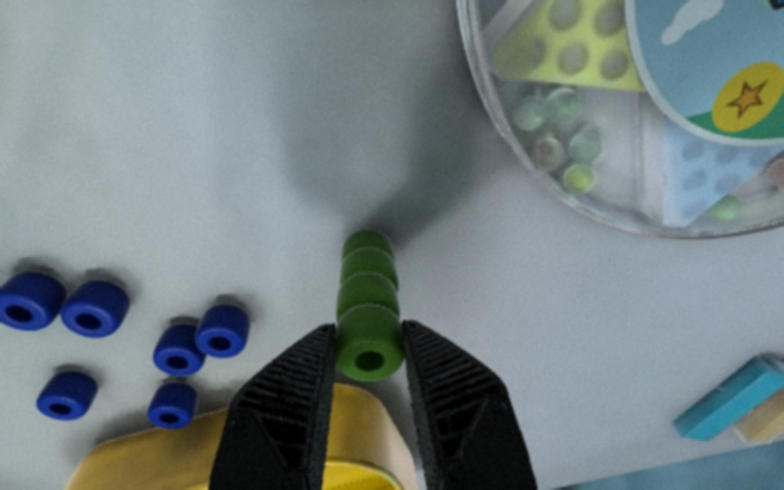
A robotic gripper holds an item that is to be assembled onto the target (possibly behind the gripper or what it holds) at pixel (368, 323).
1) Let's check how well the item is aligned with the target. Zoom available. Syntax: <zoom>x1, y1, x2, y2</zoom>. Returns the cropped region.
<zoom>270, 250, 430, 410</zoom>
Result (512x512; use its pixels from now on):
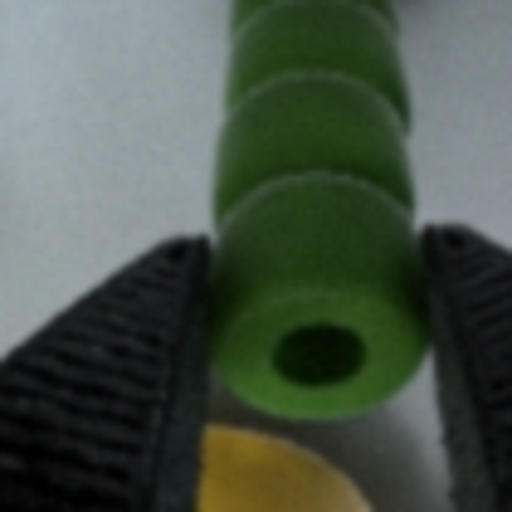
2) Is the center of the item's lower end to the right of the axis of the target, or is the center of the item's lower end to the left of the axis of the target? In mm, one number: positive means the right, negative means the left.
0.0
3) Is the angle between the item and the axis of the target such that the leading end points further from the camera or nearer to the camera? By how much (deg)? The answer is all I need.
further, 0.1 degrees
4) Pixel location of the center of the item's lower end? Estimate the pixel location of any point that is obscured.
(316, 241)
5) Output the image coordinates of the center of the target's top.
(315, 234)
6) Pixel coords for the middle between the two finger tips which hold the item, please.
(316, 246)
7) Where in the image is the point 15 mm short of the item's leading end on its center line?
(319, 330)
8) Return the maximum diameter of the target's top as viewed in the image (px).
194 px
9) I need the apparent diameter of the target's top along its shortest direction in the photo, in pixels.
135 px
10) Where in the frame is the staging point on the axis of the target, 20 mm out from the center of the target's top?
(322, 353)
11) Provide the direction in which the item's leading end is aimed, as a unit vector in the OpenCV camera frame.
[-0.07, -0.58, 0.81]
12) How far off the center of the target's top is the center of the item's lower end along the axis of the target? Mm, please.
1.6 mm
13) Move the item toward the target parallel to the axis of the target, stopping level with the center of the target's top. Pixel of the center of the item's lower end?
(316, 232)
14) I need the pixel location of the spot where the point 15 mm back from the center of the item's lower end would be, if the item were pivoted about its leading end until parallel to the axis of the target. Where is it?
(321, 330)
